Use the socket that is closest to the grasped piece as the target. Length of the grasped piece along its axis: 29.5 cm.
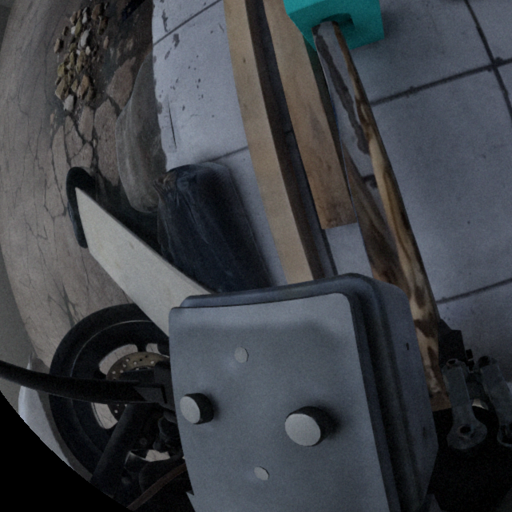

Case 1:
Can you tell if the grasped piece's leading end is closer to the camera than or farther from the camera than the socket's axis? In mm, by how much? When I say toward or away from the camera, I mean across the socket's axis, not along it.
farther, 0.5 mm
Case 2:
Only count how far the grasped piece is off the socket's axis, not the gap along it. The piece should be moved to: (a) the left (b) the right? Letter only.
b
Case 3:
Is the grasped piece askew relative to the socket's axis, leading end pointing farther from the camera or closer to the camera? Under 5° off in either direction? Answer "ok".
farther
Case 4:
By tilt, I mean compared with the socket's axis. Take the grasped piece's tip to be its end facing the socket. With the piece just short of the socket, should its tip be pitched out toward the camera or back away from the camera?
Out toward the camera
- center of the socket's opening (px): (338, 25)
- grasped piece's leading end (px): (328, 34)
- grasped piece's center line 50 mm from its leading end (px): (345, 86)
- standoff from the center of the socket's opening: 4.9 mm
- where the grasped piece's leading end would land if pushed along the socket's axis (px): (326, 29)
